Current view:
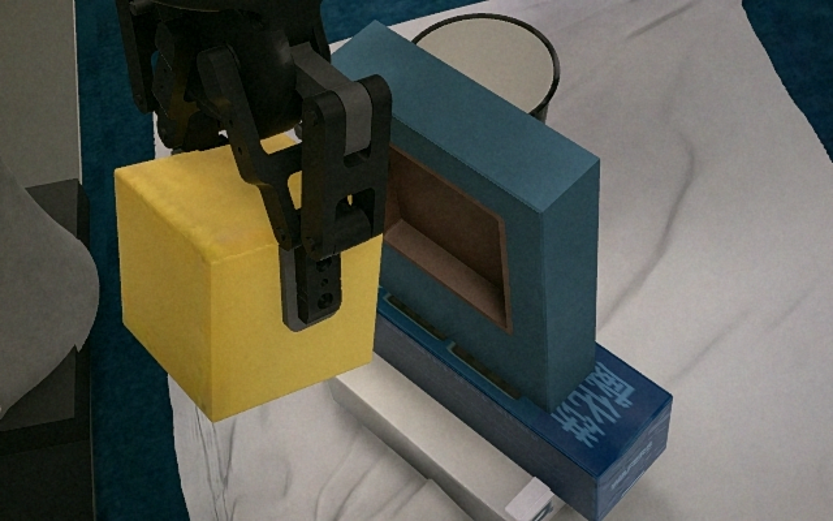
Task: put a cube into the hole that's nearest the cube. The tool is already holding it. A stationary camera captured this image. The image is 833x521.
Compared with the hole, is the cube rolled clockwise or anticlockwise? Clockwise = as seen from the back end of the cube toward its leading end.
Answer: Anticlockwise
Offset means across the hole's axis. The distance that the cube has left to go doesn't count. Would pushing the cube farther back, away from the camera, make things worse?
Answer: No
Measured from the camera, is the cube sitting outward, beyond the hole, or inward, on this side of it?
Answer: Inward
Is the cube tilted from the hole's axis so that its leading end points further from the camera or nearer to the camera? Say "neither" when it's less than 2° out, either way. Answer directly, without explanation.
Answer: Further
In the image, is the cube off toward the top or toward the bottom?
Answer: Top
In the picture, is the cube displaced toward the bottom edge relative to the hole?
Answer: No
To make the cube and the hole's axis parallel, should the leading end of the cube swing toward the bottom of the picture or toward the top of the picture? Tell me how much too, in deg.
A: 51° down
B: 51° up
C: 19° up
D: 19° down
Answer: C
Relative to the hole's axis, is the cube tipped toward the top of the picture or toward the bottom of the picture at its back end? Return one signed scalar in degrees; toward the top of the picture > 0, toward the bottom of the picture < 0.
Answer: 19
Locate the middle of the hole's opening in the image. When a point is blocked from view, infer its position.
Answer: (433, 228)
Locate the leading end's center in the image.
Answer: (326, 243)
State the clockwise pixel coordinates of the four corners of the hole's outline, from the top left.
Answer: (355, 122), (498, 219), (507, 329), (380, 236)
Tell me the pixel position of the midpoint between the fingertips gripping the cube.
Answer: (257, 268)
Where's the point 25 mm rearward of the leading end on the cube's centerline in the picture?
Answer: (271, 262)
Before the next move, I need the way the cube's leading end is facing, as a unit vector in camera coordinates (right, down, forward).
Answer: [0.78, -0.28, 0.55]
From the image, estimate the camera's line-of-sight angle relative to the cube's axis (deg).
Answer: 60°
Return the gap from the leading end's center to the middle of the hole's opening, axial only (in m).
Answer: 0.041 m
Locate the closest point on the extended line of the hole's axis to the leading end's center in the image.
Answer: (362, 292)
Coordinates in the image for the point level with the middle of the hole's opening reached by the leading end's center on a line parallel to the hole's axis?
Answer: (400, 180)
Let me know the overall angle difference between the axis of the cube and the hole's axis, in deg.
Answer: 23°
